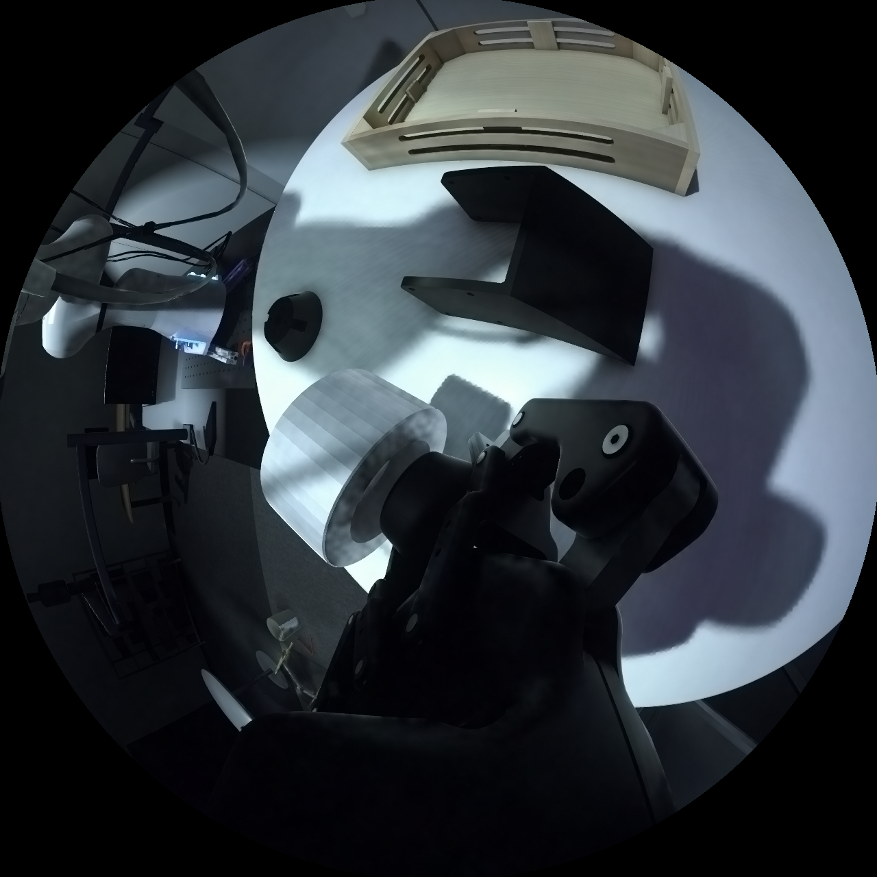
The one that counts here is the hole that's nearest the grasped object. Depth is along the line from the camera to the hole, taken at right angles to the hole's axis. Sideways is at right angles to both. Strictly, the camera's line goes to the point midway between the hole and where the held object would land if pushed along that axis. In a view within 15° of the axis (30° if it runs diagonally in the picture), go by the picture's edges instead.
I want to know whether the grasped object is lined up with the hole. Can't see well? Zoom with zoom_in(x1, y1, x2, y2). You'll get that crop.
zoom_in(280, 400, 490, 610)
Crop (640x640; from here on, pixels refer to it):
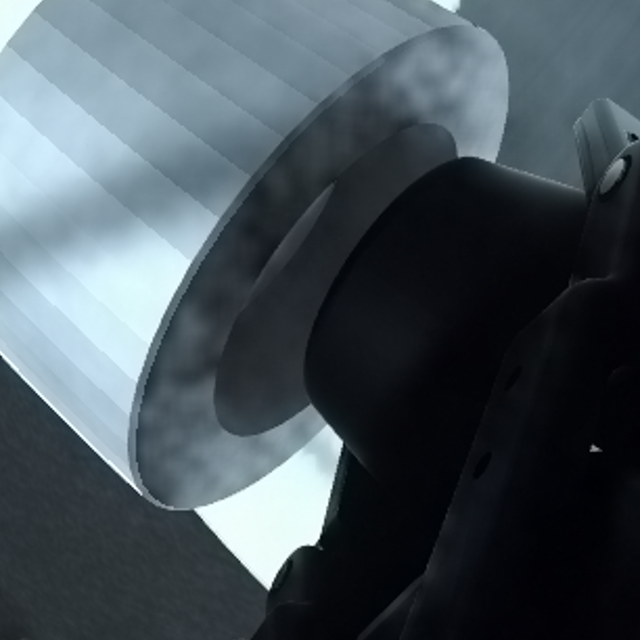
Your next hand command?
Tilt the grasped object's rear end 3 degrees to the far side, pivoting on its leading end. Move the grasped object 5.2 mm toward the bottom of the picture and 6.3 mm to the near side. Then push it straight in.
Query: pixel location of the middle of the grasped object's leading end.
[399, 284]
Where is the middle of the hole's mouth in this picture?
[345, 286]
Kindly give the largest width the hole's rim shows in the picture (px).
373 px
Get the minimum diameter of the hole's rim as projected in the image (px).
131 px
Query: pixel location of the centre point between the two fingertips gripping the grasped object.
[515, 286]
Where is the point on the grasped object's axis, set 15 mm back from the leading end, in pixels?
[475, 334]
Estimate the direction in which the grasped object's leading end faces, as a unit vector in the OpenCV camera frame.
[-0.81, -0.46, 0.36]
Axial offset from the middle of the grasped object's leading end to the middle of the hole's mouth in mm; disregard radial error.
4.7 mm
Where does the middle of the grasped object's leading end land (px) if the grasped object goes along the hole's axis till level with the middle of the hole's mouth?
[375, 267]
